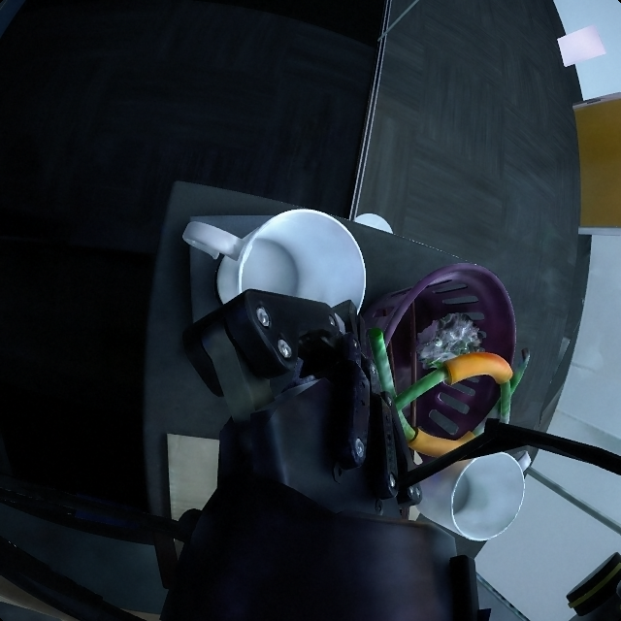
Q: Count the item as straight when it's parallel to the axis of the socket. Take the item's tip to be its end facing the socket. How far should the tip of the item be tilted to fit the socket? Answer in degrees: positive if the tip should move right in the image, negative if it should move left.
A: +12°
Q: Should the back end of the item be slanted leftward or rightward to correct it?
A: It should be slanted leftward.
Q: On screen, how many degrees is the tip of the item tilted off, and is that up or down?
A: 3°, down
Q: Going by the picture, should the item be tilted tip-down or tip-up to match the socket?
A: tip-up
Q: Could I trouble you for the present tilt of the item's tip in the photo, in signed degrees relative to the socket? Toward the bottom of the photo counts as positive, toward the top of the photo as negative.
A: +3°
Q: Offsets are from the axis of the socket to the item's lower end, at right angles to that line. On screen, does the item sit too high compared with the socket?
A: Yes
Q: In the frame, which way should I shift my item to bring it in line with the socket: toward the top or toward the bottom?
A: bottom
